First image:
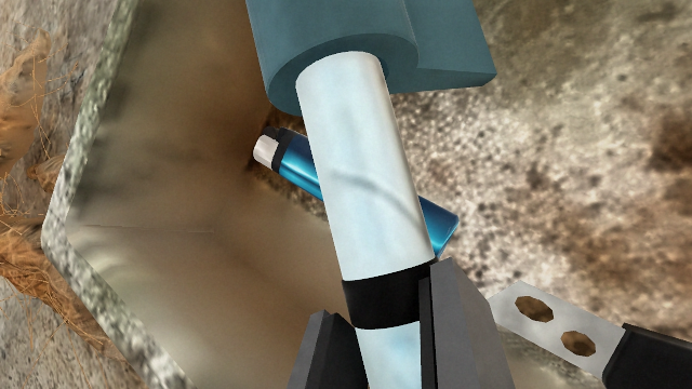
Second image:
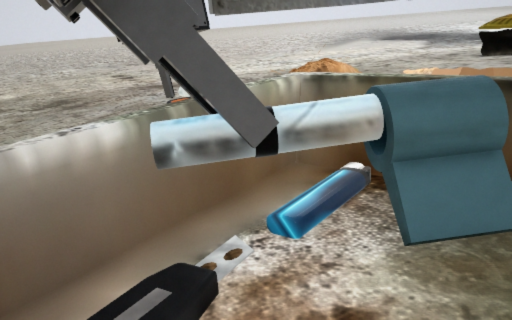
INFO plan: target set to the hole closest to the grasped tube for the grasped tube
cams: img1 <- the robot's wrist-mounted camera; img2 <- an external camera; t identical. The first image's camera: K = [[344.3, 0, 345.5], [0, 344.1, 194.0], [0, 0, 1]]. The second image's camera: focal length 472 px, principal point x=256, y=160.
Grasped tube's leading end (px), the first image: x=337, y=75
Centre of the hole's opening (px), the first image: x=344, y=83
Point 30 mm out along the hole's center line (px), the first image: x=377, y=206
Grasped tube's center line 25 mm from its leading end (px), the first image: x=367, y=186
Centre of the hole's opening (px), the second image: x=376, y=129
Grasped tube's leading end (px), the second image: x=375, y=116
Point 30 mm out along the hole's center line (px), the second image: x=305, y=137
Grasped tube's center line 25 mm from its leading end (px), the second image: x=315, y=124
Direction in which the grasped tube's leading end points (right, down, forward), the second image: [0.99, -0.14, 0.09]
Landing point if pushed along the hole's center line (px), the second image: x=377, y=116
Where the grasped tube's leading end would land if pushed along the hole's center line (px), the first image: x=336, y=72
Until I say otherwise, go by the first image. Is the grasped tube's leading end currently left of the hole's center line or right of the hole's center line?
Left
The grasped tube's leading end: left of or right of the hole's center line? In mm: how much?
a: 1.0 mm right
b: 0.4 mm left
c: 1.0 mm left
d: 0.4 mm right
c
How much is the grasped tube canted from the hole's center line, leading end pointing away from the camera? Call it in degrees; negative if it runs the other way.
-2
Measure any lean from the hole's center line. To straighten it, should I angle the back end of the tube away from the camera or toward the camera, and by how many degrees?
Toward the camera, 2 degrees
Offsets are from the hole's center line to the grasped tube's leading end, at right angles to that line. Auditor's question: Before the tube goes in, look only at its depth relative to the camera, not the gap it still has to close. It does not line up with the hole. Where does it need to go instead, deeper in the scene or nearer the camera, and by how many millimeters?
Deeper in the scene, 5.8 mm
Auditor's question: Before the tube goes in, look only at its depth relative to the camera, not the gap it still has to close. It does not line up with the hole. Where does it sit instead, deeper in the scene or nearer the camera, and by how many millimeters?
Nearer the camera, 5.8 mm
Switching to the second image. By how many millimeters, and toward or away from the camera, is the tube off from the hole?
2.6 mm toward the camera.
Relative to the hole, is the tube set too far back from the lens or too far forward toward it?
Too far forward toward the lens, 2.6 mm.
